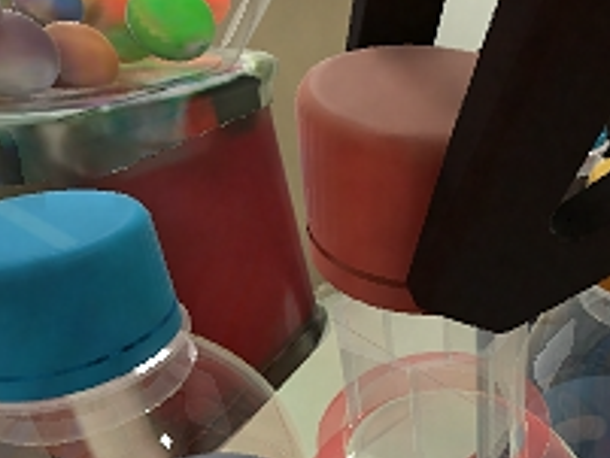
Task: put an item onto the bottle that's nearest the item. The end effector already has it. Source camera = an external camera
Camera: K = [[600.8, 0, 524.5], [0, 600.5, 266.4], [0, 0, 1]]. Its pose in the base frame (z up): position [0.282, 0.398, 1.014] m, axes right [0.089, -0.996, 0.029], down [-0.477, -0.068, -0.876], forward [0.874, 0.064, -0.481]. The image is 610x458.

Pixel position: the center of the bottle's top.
(430, 309)
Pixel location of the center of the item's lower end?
(429, 238)
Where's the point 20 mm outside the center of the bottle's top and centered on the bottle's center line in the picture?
(421, 153)
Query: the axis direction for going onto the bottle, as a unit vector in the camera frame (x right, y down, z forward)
[-0.03, 0.88, 0.48]
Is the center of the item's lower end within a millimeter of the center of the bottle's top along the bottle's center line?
no
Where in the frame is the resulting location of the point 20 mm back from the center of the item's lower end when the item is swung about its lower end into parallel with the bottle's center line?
(421, 79)
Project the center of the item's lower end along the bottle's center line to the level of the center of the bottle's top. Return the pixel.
(431, 280)
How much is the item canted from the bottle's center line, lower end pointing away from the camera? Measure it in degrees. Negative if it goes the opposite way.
9
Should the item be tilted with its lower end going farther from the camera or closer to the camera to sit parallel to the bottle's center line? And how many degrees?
closer, 9 degrees
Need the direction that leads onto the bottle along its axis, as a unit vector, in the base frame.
[0.00, 0.00, -1.00]
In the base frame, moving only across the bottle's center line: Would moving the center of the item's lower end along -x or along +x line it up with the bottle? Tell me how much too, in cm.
-x, 0.7 cm
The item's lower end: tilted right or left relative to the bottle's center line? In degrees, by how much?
left, 4 degrees
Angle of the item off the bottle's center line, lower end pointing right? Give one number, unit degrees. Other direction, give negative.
-4
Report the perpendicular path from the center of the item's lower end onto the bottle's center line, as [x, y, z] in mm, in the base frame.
[-7.2, -1.4, 0.0]
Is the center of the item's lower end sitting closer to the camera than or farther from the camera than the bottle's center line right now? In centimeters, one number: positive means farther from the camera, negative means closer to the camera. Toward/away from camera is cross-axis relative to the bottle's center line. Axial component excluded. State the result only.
0.7
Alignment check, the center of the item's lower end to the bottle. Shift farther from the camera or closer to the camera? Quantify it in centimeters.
closer, 0.7 cm
